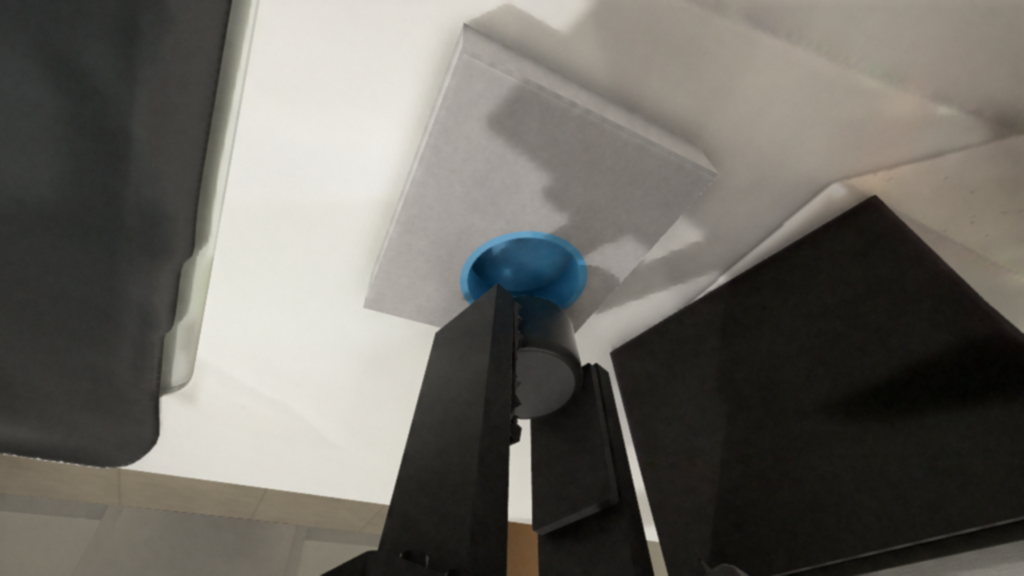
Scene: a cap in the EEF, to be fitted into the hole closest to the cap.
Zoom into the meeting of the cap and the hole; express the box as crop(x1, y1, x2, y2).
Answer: crop(360, 190, 640, 470)
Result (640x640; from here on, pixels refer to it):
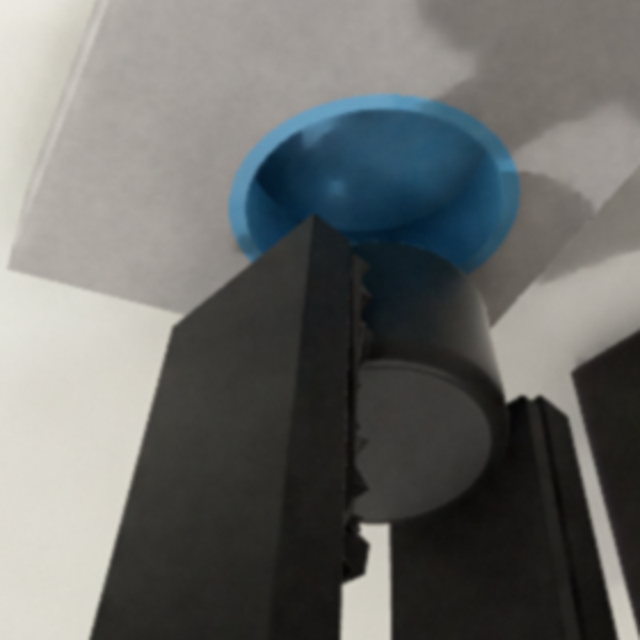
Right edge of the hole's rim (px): [503, 196]

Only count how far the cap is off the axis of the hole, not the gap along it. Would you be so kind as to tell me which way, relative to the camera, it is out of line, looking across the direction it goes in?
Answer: Away from the camera

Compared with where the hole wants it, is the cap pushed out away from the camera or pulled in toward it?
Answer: Pushed out
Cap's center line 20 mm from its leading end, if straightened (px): [385, 446]

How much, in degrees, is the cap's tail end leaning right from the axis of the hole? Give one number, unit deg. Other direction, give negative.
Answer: -1
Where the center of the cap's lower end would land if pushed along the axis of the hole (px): [370, 295]
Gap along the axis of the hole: 7.2 mm

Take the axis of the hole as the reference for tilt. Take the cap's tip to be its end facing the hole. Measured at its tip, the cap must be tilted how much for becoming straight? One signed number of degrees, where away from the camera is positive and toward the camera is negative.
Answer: -10°

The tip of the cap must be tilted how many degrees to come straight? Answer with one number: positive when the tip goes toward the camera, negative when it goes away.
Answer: +10°
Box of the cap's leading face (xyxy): [260, 239, 486, 412]
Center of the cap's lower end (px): [373, 331]
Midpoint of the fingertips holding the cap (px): [376, 377]
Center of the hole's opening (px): [374, 210]
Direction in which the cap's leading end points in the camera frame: [-0.03, -0.57, 0.82]
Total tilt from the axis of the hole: 10 deg
